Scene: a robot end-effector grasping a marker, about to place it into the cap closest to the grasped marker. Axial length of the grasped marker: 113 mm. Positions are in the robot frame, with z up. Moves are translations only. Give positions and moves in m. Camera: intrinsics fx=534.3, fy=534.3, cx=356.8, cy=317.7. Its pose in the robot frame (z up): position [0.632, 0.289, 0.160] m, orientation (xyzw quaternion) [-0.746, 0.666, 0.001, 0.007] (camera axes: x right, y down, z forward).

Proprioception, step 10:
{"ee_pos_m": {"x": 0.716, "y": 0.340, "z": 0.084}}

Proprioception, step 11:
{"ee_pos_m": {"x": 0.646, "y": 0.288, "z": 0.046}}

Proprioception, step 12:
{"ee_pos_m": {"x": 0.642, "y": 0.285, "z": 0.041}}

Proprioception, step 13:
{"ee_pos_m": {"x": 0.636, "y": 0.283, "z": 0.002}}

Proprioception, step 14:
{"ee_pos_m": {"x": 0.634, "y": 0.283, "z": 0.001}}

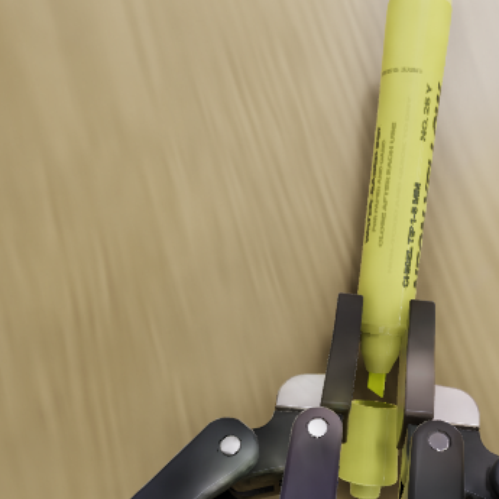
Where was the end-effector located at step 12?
{"x": 0.642, "y": 0.285, "z": 0.041}

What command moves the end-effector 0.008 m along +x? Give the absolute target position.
{"x": 0.642, "y": 0.283, "z": 0.001}
